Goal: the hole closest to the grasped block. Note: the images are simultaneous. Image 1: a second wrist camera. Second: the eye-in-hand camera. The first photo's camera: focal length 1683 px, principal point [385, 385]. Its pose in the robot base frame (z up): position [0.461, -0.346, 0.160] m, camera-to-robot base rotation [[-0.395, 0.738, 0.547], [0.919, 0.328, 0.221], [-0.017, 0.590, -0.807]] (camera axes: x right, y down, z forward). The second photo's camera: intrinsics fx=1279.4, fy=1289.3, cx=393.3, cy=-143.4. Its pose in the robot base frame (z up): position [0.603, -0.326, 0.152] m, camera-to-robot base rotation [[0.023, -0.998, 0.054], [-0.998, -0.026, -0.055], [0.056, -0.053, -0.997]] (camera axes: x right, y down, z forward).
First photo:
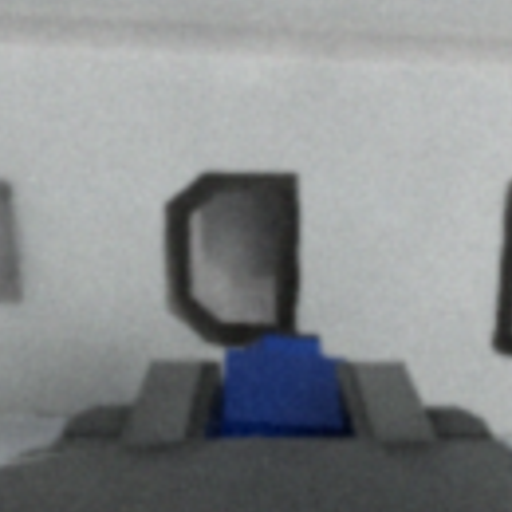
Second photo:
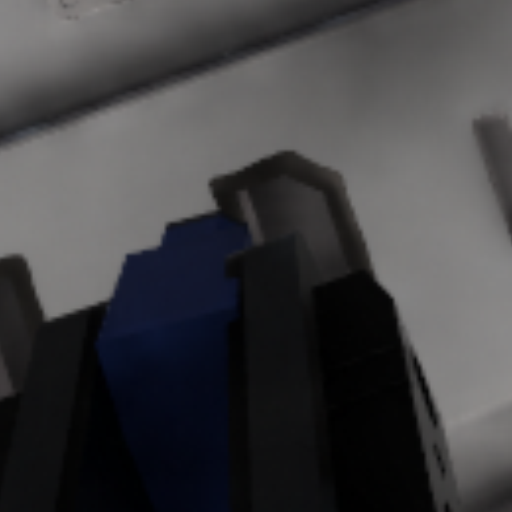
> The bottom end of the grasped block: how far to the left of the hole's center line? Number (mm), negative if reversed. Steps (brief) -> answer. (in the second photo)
Leading end at [223, 285], hole at [299, 253]
Gap along the axis ≈ 21.0 mm
Pushed straight in, it lands at [236, 237]
Its miss has a component of 62.5 px left
Scale that way ≈ 8.27 px/mm
Offset = 62.5 / 8.27 = 7.6 mm
Answer: 7.6
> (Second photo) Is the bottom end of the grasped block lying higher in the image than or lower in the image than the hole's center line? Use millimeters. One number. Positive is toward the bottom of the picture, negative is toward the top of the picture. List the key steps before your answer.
Leading end at [223, 285], hole at [299, 253]
Gap along the axis ≈ 21.0 mm
Pushed straight in, it lands at [236, 237]
Its miss has a component of 16.6 px toward the top of the picture
Scale that way ≈ 8.42 px/mm
Offset = 16.6 / 8.42 = 2.0 mm
Answer: -2.0
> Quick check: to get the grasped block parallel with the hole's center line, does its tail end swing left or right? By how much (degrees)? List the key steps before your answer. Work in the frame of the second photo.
Leading end at [223, 285]
20 mm back along its center line: [205, 394]
If it were straight, that would be at [206, 348]
The difference has a component of 1.2 px left
At about 11.26 px/mm, that's 1.2 / 11.26 = 0.1 mm
Its tail end leans asin(0.1 / 20) = 0° that way
Answer: 0°
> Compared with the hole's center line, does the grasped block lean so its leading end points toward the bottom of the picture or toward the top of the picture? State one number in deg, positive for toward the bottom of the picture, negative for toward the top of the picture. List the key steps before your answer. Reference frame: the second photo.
Leading end at [223, 285]
20 mm back along its center line: [205, 394]
If it were straight, that would be at [206, 348]
The difference has a component of 46.8 px toward the bottom of the picture
At about 11.5 px/mm, that's 46.8 / 11.5 = 4.1 mm
Its tail end leans asin(4.1 / 20) = 12° that way, so its leading end points toward the top of the picture
Answer: -12
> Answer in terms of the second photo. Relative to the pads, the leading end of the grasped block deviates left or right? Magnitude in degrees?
0°
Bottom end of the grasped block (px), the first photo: [275, 401]
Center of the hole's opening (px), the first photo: [232, 260]
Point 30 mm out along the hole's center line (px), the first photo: [206, 416]
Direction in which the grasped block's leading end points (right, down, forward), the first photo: [-0.06, -0.43, 0.90]
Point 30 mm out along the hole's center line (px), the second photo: [294, 331]
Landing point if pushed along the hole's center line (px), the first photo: [288, 294]
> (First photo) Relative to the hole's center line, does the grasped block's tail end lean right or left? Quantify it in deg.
Right, 3°
